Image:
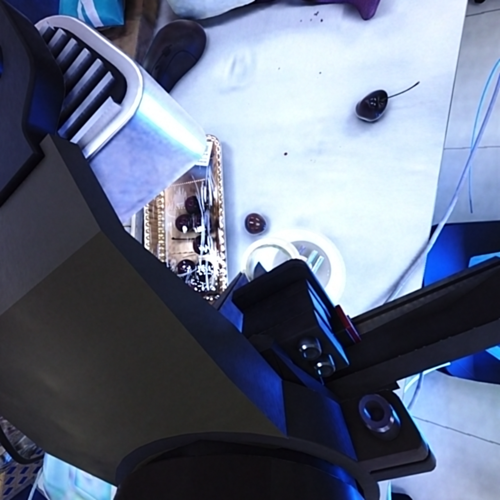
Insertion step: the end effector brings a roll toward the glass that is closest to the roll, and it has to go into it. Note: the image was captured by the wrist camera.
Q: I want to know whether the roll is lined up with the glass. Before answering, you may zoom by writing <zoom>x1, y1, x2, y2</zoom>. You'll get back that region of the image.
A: <zoom>90, 140, 330, 380</zoom>
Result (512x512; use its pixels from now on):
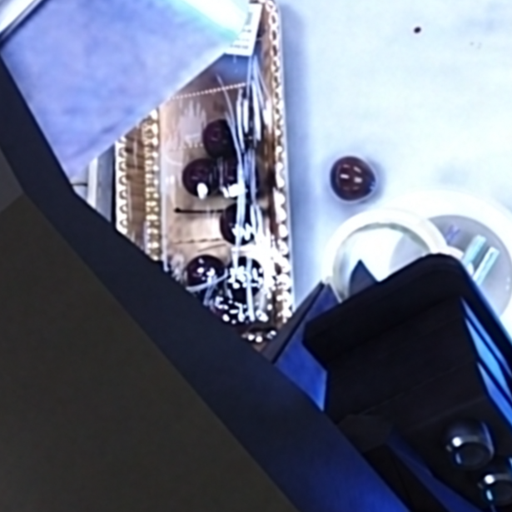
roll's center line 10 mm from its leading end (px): [386, 270]
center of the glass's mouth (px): [430, 284]
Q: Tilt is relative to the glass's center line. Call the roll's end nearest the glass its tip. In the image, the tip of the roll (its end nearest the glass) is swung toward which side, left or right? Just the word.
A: left
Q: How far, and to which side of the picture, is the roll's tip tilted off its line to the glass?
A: 5° to the left
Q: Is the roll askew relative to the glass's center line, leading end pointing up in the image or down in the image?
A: up
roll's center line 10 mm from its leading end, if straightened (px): [384, 265]
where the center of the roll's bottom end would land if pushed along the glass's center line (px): [399, 264]
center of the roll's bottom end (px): [390, 265]
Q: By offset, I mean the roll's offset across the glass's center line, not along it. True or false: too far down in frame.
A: False
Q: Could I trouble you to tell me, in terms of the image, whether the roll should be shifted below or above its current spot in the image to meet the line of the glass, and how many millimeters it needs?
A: Below, 7.8 mm
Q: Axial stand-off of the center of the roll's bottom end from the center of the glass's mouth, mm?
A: Can't tell exactly from nearly end-on: roughly 11 to 28 mm. A look from the side would settle it.
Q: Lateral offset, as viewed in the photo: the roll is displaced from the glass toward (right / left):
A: Left
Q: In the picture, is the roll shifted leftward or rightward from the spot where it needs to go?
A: It's shifted leftward.
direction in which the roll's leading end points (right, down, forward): [0.24, -0.12, 0.96]
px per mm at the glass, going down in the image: 2.6
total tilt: 11 deg
